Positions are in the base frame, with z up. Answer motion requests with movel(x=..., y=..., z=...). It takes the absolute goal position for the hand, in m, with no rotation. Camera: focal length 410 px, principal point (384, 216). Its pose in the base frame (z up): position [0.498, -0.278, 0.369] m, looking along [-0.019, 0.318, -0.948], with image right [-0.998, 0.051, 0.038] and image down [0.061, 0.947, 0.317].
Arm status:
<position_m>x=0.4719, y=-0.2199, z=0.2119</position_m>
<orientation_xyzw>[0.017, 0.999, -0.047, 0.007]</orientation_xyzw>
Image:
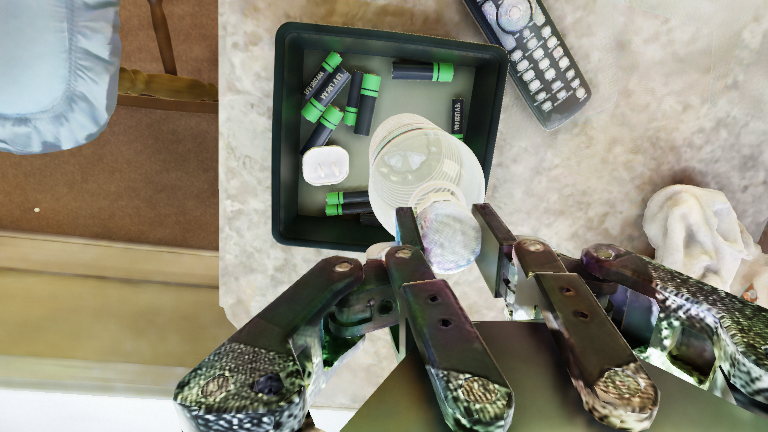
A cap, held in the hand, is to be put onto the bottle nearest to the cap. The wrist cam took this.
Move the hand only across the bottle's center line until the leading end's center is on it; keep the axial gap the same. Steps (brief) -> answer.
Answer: Now at x=0.4719, y=-0.2199, z=0.2119
Move by x=-0.0030, y=0.0011, z=0.0000
x: 0.4719 - 0.0030 = 0.4689
y: -0.2199 + 0.0011 = -0.2188
z: 0.2119 + 0.0000 = 0.2119
So: movel(x=0.4689, y=-0.2188, z=0.2119)
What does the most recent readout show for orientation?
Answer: [0.017, 0.999, -0.047, 0.007]
